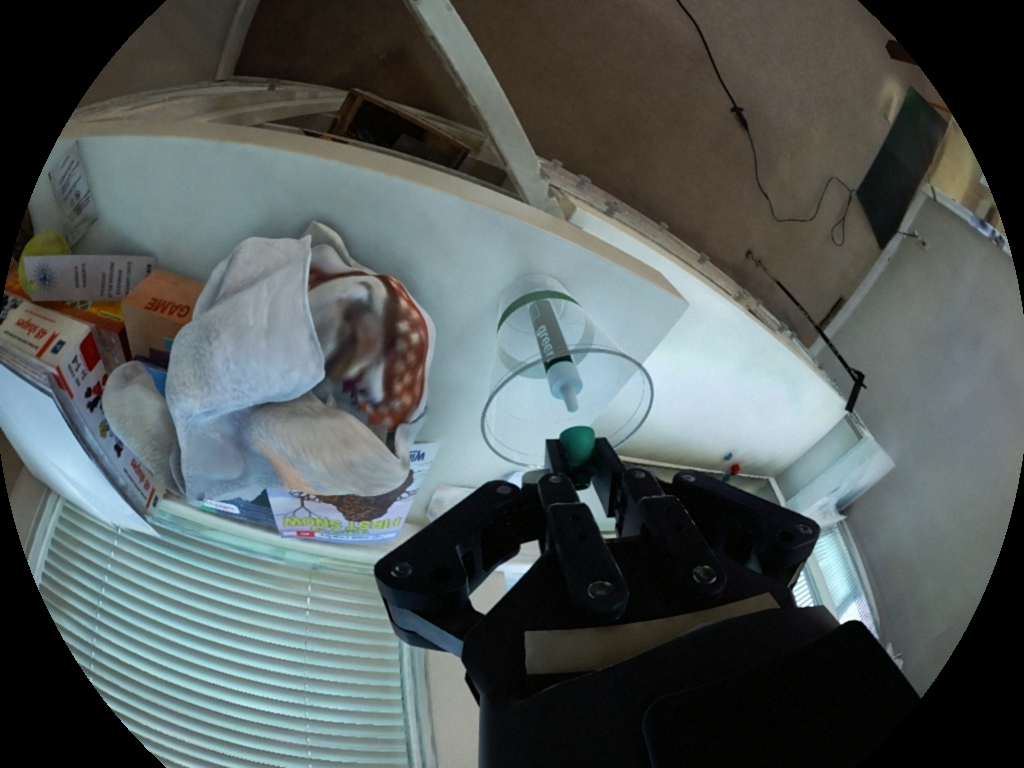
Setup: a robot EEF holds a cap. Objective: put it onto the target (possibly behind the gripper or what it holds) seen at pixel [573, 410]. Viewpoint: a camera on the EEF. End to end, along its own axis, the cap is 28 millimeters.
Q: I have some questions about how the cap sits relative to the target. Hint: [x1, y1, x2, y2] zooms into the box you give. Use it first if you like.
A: [520, 360, 650, 490]
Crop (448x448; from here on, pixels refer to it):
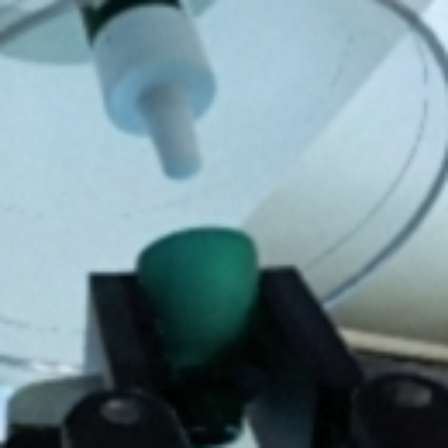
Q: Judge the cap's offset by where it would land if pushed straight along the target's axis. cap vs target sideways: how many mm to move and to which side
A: 2 mm, right
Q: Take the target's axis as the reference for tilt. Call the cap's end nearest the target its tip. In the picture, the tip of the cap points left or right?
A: right
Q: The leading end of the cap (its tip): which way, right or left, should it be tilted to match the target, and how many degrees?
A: Left, 11.7°
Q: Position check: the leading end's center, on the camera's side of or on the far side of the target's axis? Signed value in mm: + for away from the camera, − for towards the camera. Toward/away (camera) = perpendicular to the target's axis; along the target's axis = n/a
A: 1
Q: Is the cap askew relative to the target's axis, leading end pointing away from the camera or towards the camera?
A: towards
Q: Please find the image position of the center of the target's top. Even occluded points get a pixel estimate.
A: (185, 174)
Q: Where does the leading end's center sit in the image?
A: (194, 253)
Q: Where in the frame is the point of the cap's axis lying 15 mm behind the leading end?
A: (201, 351)
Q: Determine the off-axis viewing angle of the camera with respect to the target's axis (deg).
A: 51.4
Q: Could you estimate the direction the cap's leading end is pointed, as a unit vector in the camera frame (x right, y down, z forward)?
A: [0.03, -0.81, 0.58]
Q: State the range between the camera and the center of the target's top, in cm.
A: 18.0 cm
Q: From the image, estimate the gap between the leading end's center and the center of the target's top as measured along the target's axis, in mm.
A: 13
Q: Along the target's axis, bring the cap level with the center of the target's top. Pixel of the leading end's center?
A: (173, 183)
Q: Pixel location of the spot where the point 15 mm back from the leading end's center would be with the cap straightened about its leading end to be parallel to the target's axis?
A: (221, 341)
